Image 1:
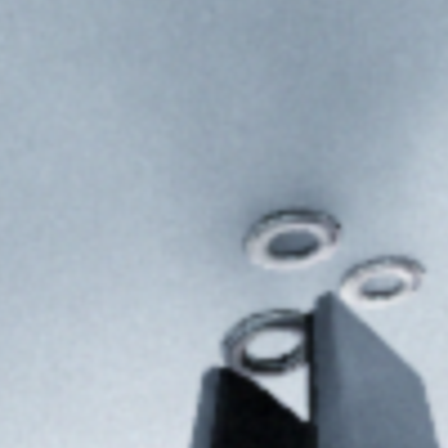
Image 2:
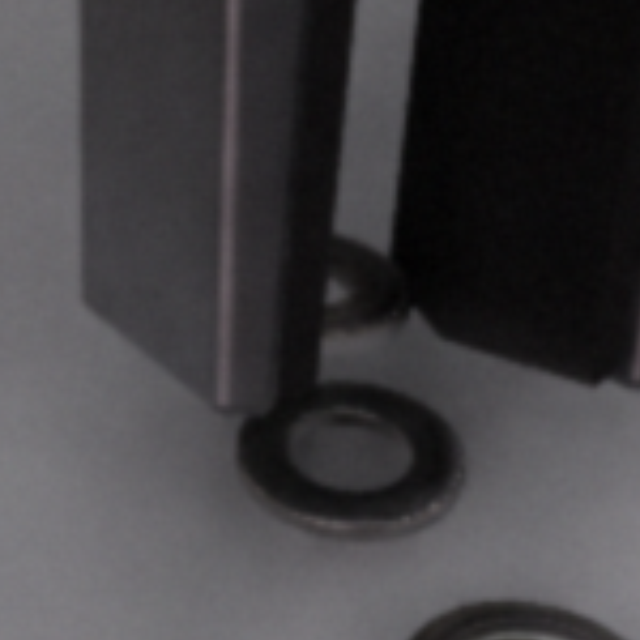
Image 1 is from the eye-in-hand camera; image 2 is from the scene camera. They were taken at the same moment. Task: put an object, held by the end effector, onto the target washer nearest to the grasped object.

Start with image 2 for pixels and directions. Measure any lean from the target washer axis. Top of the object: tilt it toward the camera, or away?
Toward

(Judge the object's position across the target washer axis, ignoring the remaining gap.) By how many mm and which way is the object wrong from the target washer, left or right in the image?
7 mm left

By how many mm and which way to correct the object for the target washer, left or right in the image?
7 mm right

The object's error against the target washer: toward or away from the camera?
Toward

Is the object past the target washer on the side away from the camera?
No

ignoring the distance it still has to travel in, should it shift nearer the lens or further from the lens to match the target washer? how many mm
further from the lens, 3 mm

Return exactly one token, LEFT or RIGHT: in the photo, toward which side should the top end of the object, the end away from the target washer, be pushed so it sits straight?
LEFT
